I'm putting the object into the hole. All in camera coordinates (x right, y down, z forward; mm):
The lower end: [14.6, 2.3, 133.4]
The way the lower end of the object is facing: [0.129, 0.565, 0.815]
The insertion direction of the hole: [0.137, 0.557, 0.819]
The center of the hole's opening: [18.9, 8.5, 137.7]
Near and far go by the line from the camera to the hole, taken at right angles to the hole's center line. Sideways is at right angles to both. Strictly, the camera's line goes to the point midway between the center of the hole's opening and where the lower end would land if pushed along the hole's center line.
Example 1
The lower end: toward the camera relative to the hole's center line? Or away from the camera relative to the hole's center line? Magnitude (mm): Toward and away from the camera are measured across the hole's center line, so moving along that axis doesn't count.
Away, 2.6 mm
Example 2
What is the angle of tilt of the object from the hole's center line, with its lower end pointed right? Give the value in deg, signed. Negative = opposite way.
0
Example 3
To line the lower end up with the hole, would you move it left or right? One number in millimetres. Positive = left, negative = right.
-3.3
